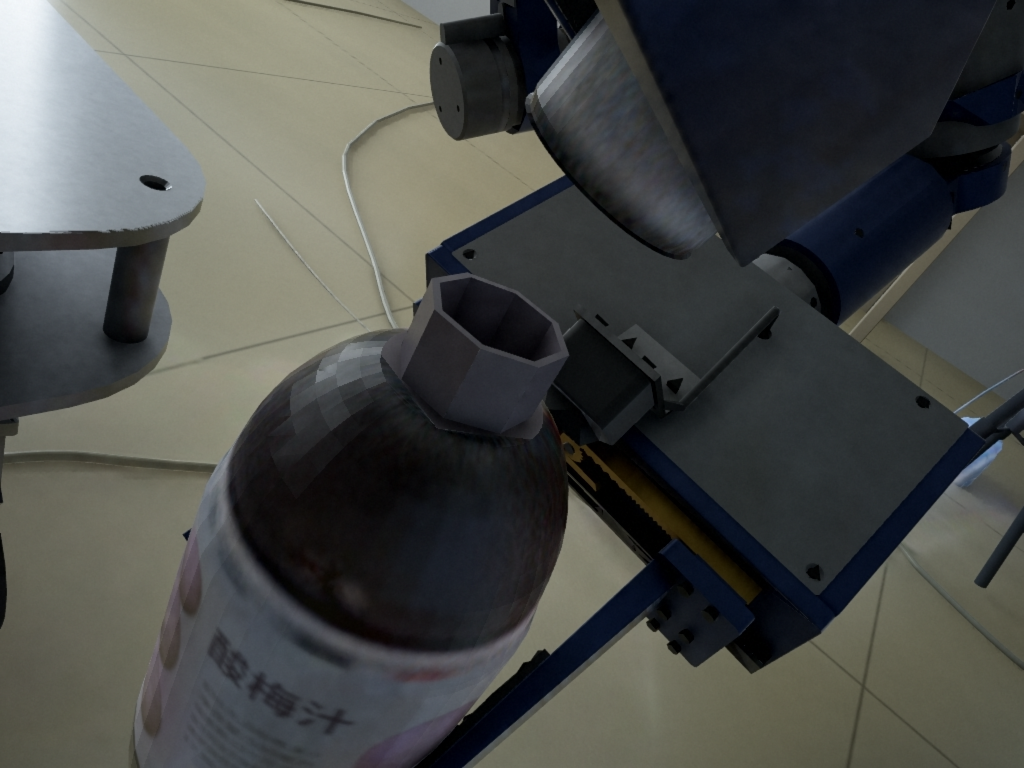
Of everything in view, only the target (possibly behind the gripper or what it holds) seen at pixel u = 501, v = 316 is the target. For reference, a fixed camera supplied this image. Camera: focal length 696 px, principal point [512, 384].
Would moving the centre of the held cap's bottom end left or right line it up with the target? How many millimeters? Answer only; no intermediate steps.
Left, 4 mm
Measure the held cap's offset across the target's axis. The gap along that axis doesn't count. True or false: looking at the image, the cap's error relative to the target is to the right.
True
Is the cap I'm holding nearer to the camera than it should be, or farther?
It's nearer than it should be.
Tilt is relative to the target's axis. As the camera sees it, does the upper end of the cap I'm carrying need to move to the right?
No
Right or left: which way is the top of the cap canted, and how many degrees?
Right, 14 degrees
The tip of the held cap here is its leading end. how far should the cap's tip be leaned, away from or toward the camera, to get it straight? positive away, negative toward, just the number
-4°
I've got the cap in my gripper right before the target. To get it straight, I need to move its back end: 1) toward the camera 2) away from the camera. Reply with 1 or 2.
2
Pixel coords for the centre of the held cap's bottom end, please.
[613, 174]
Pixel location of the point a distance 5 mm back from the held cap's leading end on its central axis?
[638, 147]
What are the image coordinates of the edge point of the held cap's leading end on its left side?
[529, 94]
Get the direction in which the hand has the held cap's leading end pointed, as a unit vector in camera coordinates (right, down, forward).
[-0.62, 0.58, 0.54]
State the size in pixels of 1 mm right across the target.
5.9
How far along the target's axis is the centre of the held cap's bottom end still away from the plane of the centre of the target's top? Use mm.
31 mm
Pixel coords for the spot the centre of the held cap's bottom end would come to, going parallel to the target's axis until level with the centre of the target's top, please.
[517, 341]
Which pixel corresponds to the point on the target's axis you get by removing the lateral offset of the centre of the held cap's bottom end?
[590, 152]
